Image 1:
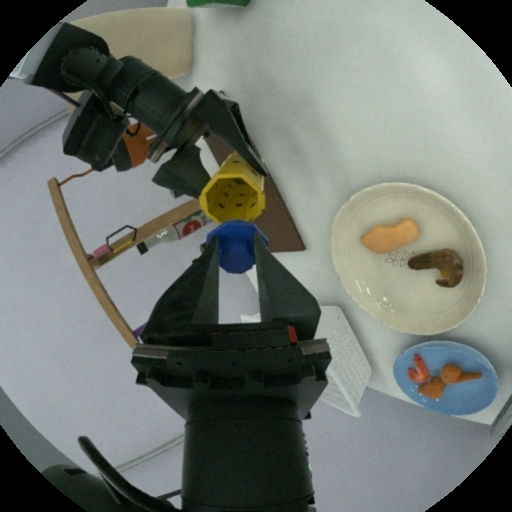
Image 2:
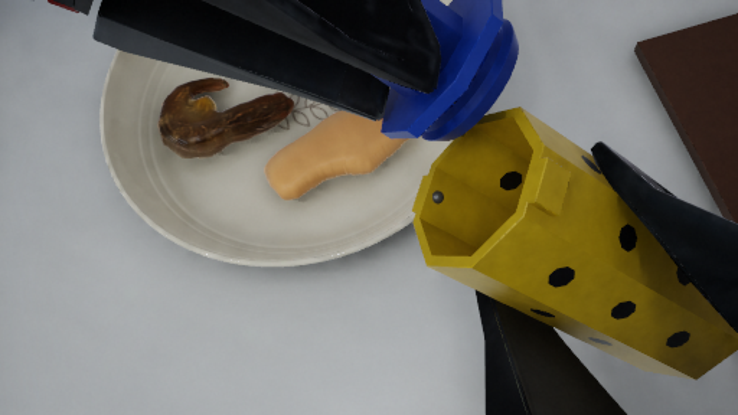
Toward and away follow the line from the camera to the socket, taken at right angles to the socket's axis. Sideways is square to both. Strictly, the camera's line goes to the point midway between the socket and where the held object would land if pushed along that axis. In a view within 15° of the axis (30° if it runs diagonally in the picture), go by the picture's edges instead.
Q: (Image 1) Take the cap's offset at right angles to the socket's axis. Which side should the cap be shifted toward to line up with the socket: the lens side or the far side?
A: the lens side
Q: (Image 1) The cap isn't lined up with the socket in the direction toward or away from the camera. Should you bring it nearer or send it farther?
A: Nearer
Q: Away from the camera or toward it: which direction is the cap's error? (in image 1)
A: Away from the camera.
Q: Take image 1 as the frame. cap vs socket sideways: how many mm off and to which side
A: 10.5 mm, right
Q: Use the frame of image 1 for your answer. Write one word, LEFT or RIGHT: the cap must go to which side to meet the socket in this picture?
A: LEFT
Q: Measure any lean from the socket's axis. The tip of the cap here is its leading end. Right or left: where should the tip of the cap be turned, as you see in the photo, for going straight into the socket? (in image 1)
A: right
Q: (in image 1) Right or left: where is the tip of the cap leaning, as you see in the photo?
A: left
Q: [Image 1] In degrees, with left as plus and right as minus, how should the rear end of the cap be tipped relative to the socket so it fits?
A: +9°
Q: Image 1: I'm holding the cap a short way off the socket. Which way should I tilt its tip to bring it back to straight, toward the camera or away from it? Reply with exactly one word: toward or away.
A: away
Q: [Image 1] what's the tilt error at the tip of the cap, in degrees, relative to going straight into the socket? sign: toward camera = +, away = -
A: +4°
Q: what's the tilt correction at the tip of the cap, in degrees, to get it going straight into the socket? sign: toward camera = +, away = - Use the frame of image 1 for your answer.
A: -4°
